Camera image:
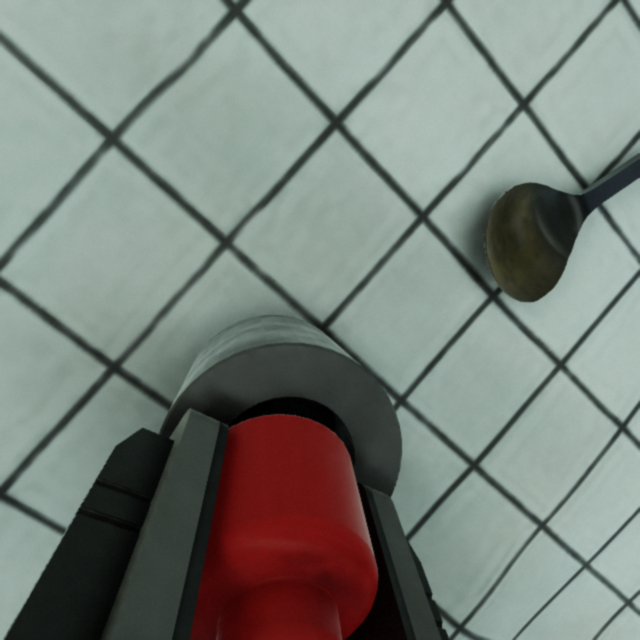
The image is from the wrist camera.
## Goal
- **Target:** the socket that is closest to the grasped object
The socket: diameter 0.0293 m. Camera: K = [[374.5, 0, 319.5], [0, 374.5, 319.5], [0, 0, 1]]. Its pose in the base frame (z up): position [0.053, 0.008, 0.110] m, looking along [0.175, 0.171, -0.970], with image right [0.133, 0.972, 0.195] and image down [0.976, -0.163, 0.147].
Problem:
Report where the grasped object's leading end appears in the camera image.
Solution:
(276, 475)
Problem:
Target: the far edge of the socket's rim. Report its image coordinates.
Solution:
(296, 528)
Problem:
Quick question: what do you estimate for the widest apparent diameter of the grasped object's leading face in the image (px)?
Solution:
155 px
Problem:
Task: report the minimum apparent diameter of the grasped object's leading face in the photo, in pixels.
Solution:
118 px
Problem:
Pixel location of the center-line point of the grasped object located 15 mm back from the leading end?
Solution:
(277, 551)
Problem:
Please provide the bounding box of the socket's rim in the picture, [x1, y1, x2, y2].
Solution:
[211, 397, 354, 531]
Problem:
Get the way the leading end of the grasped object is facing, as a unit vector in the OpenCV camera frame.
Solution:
[-0.12, -0.37, 0.92]
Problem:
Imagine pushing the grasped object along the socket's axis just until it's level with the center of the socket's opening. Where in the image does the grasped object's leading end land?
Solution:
(273, 457)
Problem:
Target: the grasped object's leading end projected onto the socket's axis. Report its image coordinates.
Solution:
(289, 484)
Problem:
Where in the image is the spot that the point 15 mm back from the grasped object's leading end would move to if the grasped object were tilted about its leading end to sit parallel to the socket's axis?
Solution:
(284, 532)
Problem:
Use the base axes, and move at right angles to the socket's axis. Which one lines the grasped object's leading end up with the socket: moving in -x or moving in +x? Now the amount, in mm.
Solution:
+x, 2.4 mm
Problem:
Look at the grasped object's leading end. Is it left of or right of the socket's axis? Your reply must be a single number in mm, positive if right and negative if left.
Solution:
-2.2
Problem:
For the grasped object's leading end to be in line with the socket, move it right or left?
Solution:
right
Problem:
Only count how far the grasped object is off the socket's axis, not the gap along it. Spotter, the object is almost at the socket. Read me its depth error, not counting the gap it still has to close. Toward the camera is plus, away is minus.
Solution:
+2.4 mm
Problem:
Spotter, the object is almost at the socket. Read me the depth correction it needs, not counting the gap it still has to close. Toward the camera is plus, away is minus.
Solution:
-2.4 mm
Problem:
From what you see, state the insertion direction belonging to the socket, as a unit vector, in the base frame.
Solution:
[0.00, 0.00, -1.00]
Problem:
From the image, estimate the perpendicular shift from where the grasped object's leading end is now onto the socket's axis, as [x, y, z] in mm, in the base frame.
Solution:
[2.4, 2.2, 0.0]
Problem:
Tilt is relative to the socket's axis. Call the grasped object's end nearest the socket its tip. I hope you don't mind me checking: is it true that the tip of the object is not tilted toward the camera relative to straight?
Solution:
No
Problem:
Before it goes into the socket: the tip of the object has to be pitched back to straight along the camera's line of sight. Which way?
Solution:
Away from the lens
